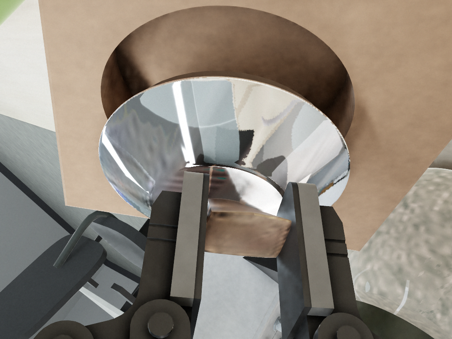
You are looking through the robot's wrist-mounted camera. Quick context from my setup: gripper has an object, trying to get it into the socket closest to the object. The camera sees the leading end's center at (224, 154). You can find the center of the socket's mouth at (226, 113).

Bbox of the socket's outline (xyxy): [100, 5, 354, 186]
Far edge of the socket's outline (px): (219, 186)
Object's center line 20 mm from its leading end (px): (219, 204)
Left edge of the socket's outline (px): (101, 101)
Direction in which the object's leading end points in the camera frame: [0.07, -0.78, 0.62]
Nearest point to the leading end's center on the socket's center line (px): (224, 137)
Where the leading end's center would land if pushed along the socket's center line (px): (227, 131)
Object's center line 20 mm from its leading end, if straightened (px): (220, 205)
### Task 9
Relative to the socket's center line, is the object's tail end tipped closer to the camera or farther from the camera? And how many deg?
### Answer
1.1 degrees closer
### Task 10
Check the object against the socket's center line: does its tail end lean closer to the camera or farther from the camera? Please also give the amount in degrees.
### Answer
1.1 degrees closer
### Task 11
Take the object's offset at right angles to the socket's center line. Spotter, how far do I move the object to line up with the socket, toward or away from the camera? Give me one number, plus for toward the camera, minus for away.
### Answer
+8.7 mm
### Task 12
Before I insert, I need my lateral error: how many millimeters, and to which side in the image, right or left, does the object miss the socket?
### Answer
0.8 mm, right
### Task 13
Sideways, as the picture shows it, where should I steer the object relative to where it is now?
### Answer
Further left
